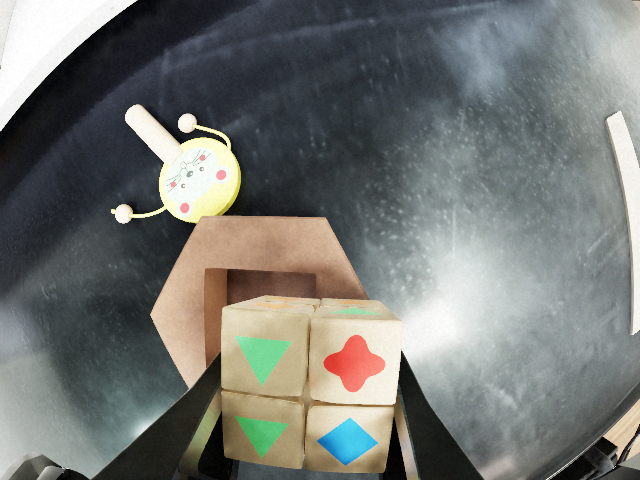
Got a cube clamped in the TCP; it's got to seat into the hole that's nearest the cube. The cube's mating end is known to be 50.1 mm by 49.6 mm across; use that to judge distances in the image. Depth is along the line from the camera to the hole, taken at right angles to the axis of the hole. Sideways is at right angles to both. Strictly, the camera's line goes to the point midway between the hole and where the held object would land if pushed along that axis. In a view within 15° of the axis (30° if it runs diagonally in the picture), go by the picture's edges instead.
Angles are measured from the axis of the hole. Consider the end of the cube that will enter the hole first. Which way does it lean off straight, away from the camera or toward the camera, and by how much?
Away from the camera, 2°

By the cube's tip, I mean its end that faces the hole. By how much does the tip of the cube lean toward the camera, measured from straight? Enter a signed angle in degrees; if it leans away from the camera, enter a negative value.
-2°

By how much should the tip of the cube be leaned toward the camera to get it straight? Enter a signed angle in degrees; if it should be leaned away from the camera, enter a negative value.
2°

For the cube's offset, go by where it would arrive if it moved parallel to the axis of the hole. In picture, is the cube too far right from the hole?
Yes

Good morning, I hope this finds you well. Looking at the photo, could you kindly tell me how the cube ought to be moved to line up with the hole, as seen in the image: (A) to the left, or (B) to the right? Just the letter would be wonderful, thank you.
A
